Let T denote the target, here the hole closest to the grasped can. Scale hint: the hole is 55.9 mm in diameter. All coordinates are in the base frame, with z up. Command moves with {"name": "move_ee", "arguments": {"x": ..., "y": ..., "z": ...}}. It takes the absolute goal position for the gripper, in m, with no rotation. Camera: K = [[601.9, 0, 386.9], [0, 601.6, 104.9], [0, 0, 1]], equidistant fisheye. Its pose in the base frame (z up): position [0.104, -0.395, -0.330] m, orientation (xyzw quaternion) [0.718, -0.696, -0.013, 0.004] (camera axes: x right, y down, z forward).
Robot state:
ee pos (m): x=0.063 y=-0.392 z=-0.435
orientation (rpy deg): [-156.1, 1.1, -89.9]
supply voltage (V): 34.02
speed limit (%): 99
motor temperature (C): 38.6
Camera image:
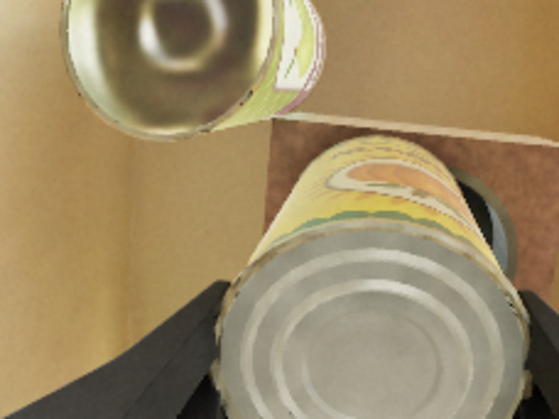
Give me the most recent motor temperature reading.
38.6 C

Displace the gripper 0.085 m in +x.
{"name": "move_ee", "arguments": {"x": 0.148, "y": -0.392, "z": -0.435}}

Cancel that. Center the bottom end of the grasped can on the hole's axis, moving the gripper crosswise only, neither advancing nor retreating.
{"name": "move_ee", "arguments": {"x": 0.050, "y": -0.406, "z": -0.435}}
